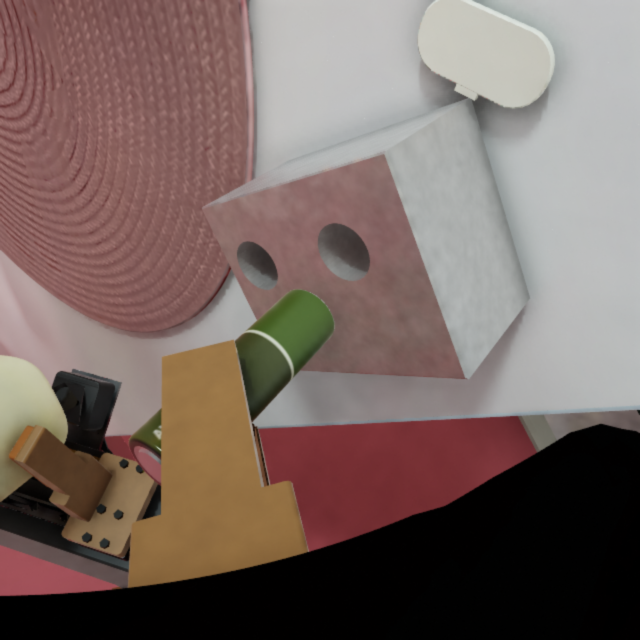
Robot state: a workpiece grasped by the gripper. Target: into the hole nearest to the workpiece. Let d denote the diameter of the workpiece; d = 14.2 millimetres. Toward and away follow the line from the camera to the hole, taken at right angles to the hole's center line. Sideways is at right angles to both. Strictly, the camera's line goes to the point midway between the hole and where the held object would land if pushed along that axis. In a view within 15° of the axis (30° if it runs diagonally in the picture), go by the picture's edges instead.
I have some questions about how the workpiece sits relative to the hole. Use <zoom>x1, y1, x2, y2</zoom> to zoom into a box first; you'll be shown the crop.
<zoom>120, 210, 410, 500</zoom>
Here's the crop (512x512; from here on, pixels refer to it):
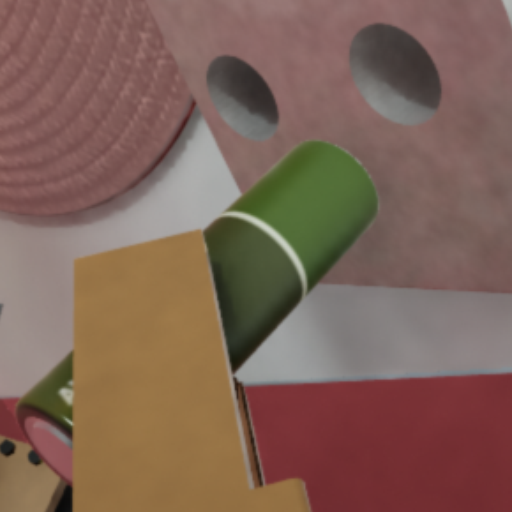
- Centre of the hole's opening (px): (393, 75)
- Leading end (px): (341, 177)
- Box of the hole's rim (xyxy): [349, 23, 441, 124]
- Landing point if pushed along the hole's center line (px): (429, 103)

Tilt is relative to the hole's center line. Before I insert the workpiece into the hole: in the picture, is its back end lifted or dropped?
Dropped

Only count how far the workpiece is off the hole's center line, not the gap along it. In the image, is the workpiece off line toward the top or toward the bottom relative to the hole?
Toward the bottom

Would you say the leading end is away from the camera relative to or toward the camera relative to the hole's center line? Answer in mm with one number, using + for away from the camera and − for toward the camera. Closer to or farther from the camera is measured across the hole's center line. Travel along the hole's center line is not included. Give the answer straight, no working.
-2.1

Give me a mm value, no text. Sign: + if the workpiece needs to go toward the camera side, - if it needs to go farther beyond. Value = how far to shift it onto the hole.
-2.1
